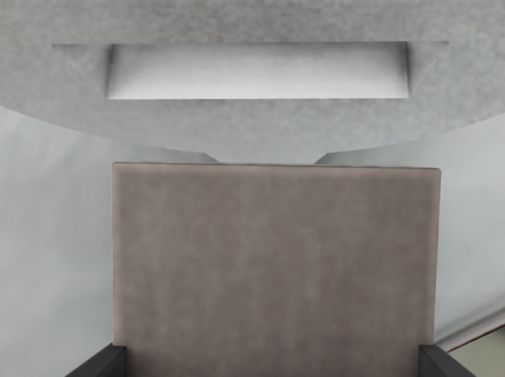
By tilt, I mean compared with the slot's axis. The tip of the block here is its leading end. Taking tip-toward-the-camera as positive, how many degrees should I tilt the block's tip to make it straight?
-14 degrees
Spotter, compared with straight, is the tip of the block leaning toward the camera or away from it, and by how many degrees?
Toward the camera, 14°
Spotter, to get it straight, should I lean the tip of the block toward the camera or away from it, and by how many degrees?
Away from the camera, 14°
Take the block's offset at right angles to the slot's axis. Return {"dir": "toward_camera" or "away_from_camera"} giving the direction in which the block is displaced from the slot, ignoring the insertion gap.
{"dir": "away_from_camera"}
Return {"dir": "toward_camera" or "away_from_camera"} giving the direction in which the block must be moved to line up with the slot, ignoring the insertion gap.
{"dir": "toward_camera"}
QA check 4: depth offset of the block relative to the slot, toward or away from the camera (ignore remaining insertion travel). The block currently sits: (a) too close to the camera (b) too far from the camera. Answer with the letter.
b
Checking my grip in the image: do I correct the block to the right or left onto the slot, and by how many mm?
Left, 5.3 mm
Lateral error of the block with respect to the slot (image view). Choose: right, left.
Right
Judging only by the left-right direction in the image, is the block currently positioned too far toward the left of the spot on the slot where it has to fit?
No
